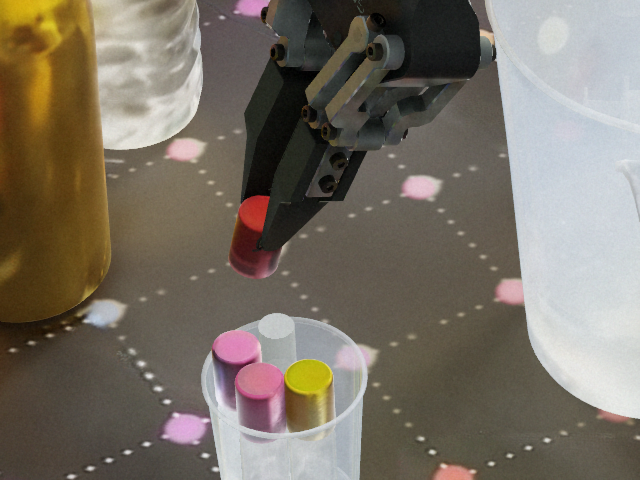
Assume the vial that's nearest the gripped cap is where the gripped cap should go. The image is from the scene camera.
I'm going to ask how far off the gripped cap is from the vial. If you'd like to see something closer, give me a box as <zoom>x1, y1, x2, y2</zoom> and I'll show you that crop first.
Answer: <zoom>160, 140, 370, 350</zoom>
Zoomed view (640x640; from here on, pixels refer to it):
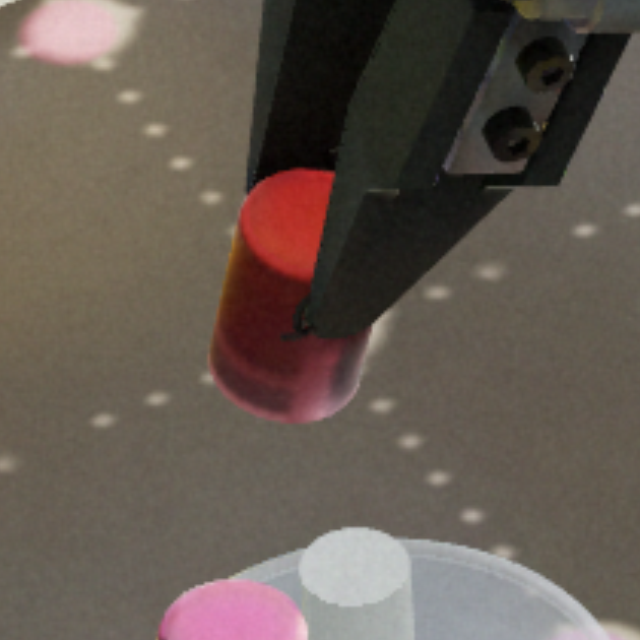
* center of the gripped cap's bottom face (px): x=284, y=366
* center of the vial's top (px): x=354, y=566
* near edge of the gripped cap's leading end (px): x=286, y=423
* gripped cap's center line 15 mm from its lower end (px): x=304, y=273
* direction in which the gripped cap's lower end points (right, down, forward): [-0.17, 0.67, 0.72]
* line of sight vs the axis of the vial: 45°
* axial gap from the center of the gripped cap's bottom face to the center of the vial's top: 33.5 mm
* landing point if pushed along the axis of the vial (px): x=299, y=582

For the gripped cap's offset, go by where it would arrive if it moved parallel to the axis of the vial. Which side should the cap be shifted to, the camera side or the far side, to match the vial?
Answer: The far side, 1.9 mm.

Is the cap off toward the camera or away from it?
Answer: toward

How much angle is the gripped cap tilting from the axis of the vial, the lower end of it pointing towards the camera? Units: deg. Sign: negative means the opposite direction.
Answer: -5

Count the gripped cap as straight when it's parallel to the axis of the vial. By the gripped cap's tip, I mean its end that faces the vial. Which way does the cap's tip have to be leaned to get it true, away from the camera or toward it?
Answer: Toward
